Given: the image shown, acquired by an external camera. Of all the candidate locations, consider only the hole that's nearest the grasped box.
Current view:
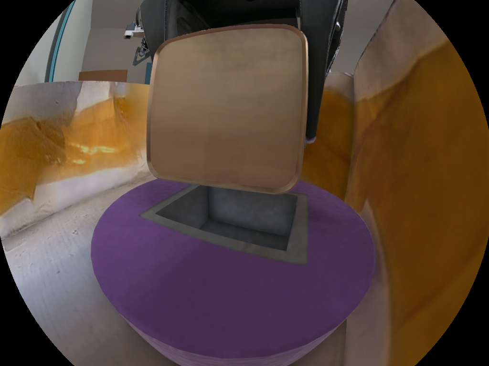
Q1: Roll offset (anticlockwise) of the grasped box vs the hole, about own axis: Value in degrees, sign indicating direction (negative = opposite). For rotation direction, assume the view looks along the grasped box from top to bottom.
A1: 6
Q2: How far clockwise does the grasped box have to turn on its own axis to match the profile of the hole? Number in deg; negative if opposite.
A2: 6
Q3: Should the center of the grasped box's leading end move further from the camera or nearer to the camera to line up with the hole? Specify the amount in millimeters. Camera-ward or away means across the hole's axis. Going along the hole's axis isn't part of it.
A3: Nearer, 1.2 mm
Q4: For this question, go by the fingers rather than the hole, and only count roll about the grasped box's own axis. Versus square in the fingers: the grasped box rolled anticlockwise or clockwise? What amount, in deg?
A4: Anticlockwise, 8 degrees
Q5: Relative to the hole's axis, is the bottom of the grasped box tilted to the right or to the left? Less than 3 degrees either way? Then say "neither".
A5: neither
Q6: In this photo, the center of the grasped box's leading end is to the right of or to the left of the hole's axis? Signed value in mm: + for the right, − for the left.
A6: -1.9
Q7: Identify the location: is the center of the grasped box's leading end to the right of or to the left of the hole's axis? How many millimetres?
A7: Left, 1.9 mm
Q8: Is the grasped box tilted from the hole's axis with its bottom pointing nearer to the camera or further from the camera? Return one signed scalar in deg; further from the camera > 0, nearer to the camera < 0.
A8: -4
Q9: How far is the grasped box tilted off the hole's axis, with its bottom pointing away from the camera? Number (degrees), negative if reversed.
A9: -4
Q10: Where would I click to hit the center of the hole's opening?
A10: (235, 204)
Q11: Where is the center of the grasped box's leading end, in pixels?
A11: (231, 173)
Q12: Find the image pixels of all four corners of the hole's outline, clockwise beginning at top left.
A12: (153, 213), (208, 180), (297, 195), (291, 252)
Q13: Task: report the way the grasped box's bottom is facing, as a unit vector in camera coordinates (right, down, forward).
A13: [-0.06, 0.96, 0.26]
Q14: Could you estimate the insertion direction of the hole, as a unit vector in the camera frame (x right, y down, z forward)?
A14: [-0.06, 0.94, 0.33]
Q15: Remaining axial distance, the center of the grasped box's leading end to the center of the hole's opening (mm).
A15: 12.2 mm
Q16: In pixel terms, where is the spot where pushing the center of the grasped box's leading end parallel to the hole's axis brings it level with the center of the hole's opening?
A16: (230, 203)
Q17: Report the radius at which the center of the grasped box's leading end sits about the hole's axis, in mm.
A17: 2.3 mm
